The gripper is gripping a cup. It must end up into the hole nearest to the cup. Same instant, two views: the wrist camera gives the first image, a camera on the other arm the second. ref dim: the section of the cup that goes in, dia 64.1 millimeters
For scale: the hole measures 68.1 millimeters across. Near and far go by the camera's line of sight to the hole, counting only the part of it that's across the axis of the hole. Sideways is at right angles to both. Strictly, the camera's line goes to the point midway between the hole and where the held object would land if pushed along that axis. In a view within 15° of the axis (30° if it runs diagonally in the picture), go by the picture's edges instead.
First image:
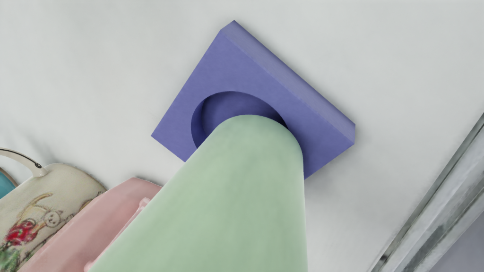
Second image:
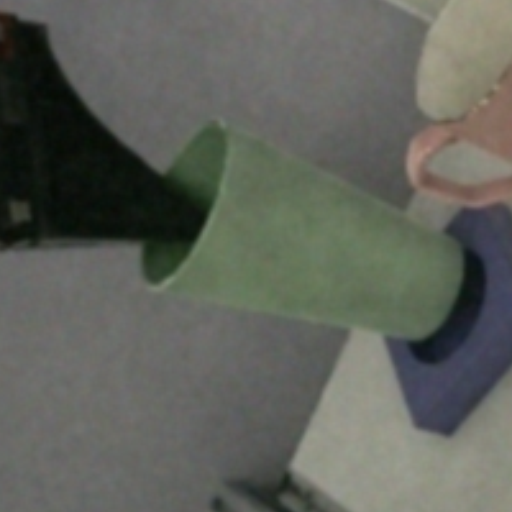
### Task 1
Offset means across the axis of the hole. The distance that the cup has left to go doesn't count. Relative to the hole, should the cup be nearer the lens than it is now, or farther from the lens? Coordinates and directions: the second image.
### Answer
Nearer
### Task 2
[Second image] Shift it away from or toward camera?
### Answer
Toward
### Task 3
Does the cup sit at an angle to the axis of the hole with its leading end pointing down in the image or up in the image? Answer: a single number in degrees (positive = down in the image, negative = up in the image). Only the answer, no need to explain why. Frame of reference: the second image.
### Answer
-1.1
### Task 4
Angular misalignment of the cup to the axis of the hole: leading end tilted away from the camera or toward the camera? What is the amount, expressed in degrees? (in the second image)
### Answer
Toward, 3.7 degrees
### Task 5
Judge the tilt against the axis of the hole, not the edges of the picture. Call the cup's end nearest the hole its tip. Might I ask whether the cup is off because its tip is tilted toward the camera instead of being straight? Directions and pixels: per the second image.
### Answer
Yes
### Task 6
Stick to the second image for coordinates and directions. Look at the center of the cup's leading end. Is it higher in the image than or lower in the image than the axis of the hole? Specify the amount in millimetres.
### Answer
Higher, 6 mm
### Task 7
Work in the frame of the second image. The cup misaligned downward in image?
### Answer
No
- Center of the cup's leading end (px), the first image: (255, 155)
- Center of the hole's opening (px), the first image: (239, 139)
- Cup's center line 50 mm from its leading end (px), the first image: (234, 211)
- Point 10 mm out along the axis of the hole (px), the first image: (233, 148)
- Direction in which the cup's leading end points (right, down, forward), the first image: [0.25, -0.53, 0.81]
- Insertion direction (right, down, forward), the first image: [0.31, -0.53, 0.79]
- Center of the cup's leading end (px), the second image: (433, 289)
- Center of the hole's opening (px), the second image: (445, 305)
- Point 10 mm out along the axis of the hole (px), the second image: (429, 299)
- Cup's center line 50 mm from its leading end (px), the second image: (346, 258)
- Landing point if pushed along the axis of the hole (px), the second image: (438, 291)
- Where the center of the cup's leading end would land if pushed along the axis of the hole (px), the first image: (256, 152)
